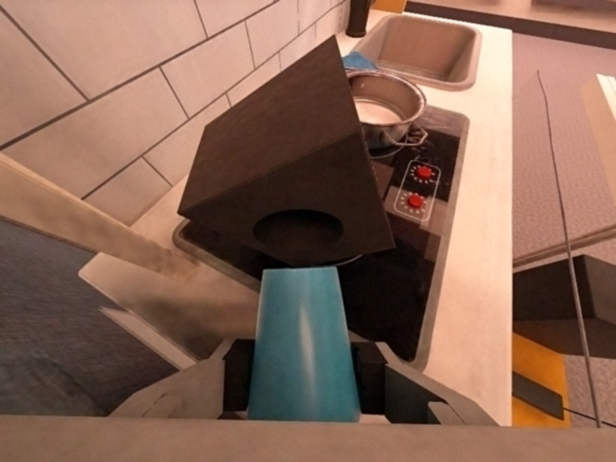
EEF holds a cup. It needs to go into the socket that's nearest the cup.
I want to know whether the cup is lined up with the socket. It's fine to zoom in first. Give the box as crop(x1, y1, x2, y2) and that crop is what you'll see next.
crop(100, 112, 450, 462)
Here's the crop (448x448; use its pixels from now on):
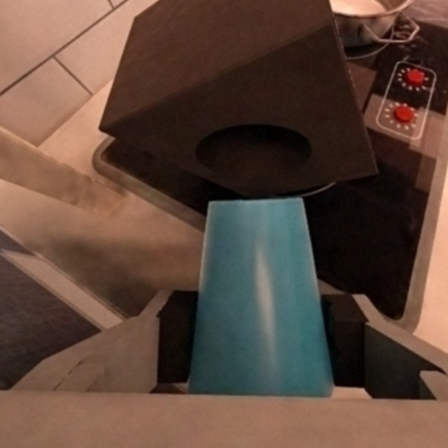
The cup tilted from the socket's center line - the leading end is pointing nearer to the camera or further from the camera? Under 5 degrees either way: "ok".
nearer
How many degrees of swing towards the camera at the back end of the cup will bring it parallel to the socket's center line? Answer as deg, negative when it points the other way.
16.7
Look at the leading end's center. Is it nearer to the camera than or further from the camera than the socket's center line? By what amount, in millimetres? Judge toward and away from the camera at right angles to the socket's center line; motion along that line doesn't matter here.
further, 4.6 mm
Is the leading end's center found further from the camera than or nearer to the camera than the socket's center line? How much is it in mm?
further, 4.6 mm
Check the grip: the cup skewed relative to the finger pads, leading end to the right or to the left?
left
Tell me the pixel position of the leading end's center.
[256, 199]
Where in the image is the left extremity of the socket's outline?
[196, 158]
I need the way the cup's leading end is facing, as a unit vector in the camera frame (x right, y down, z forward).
[-0.04, -0.98, 0.19]
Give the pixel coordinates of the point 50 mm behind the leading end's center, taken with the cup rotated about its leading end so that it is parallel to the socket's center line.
[262, 396]
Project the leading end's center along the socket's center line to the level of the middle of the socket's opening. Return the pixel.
[255, 161]
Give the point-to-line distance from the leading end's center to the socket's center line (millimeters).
4.6 mm
